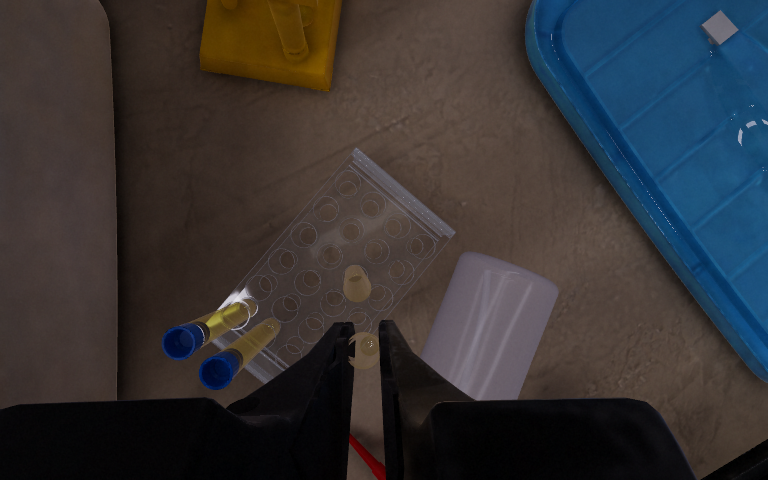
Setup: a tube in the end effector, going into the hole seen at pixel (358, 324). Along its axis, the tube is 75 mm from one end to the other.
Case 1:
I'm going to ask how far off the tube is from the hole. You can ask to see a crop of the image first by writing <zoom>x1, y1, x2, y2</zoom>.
<zoom>320, 290, 420, 390</zoom>
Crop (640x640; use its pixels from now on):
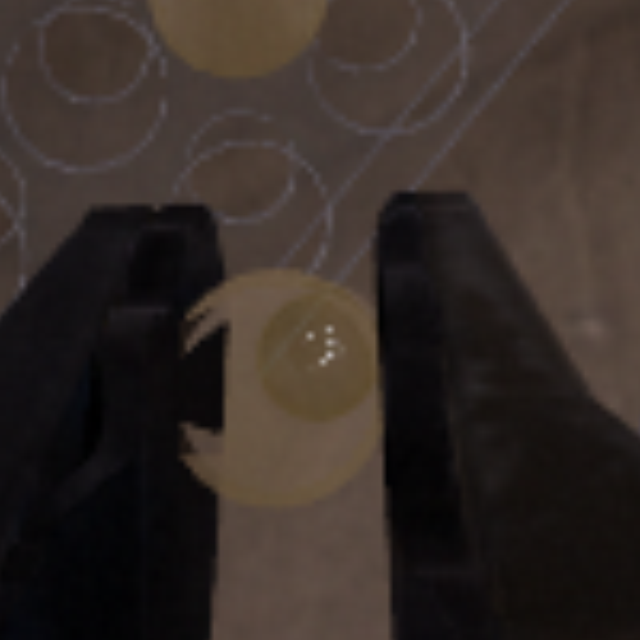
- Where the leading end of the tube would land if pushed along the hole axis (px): (312, 322)
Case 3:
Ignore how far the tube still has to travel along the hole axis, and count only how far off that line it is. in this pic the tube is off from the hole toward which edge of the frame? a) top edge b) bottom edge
b
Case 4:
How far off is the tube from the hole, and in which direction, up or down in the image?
8.5 mm down
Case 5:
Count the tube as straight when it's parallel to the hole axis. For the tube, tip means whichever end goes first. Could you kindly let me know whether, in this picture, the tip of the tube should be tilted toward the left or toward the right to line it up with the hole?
The tip should be tilted toward the left.
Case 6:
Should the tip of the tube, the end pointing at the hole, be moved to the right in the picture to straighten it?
No
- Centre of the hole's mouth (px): (248, 223)
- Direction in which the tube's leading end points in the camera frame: [0.00, 0.24, 0.97]
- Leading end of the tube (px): (320, 355)
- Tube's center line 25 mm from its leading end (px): (309, 363)
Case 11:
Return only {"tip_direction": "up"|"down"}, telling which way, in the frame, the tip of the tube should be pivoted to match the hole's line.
{"tip_direction": "up"}
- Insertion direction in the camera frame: [-0.09, 0.01, 1.00]
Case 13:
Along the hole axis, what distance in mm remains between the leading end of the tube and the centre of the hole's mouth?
Can't tell exactly from nearly end-on: about 2 to 25 mm. A look from the side would help.
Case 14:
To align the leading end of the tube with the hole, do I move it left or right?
Left
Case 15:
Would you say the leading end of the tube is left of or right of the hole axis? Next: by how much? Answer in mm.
5.5 mm right
